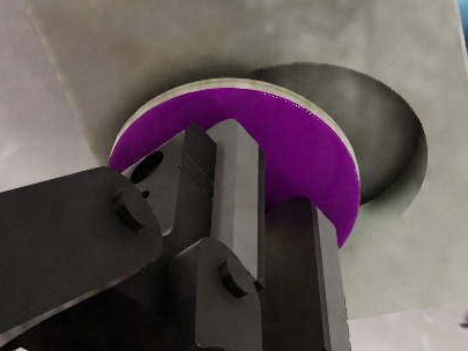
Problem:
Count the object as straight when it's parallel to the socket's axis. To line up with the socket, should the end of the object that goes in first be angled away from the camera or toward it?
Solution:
toward

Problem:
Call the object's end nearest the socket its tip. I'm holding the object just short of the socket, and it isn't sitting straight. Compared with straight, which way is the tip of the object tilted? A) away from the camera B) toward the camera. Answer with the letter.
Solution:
A

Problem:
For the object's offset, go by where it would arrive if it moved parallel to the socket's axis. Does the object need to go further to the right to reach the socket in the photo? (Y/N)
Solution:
Y

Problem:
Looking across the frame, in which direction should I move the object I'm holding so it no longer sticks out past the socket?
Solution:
To the right.

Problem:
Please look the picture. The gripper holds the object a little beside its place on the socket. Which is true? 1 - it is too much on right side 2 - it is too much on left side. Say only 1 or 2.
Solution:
2

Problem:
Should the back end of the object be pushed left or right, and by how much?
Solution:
Right, 3°

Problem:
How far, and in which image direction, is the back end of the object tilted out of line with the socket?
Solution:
3° to the left

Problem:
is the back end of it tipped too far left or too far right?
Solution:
left
